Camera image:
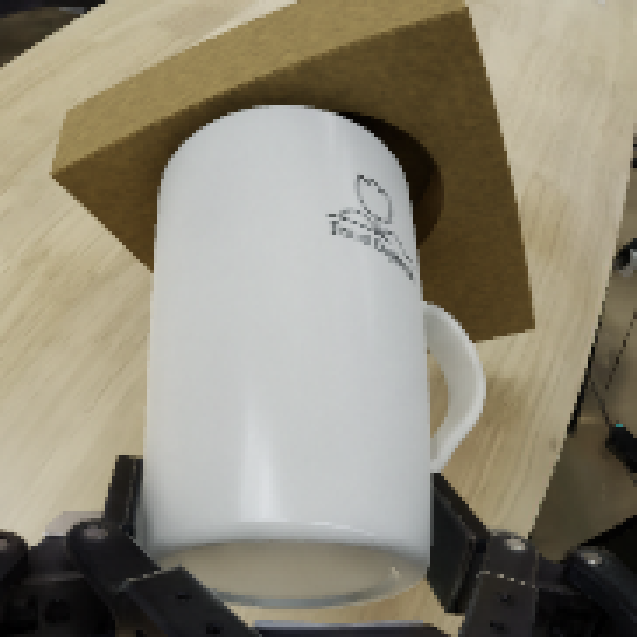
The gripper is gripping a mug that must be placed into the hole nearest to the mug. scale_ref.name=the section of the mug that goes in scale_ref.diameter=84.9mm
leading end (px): [284, 206]
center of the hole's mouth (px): [323, 207]
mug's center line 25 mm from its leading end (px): [286, 257]
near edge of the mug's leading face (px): [268, 102]
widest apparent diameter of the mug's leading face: 248 px
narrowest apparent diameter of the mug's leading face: 183 px
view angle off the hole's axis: 45°
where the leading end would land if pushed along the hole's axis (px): [283, 191]
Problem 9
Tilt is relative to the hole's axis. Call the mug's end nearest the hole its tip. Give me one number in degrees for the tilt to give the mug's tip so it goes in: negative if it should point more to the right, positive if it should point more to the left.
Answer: +2°
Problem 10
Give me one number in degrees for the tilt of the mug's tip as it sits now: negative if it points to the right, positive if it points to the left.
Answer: -2°
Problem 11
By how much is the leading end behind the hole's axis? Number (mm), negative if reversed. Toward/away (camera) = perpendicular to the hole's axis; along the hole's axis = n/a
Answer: -10
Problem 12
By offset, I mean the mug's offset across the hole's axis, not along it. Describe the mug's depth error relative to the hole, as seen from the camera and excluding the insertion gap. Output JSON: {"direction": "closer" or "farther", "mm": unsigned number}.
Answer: {"direction": "closer", "mm": 10}
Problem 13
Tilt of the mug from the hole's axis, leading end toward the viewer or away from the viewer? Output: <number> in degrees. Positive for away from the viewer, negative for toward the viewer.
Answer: 4
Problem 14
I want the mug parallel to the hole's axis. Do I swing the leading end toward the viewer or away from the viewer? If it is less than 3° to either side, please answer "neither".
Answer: toward
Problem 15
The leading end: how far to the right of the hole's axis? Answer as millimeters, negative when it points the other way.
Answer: -14
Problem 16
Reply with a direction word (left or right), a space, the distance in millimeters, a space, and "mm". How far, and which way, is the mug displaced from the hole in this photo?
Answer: left 14 mm
